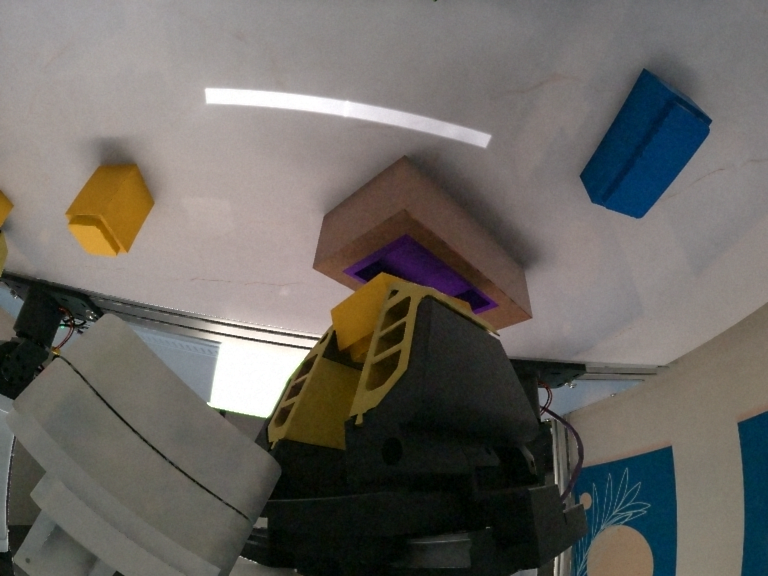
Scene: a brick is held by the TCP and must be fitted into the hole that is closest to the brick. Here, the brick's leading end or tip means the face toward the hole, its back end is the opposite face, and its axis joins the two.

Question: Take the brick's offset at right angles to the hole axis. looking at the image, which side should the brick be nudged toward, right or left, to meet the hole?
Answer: right
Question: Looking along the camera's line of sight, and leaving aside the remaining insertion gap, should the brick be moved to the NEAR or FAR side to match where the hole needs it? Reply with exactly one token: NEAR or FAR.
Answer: FAR
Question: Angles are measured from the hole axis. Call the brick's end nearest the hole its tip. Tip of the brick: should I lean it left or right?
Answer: Right.
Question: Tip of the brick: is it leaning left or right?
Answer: Left.
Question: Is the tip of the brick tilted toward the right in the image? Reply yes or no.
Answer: no
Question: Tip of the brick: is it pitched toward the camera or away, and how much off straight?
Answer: Toward, 4.1°
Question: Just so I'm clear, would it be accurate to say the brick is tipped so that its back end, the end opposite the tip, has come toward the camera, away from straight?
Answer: No
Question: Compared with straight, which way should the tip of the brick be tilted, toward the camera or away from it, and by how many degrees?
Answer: Away from the camera, 4.1°
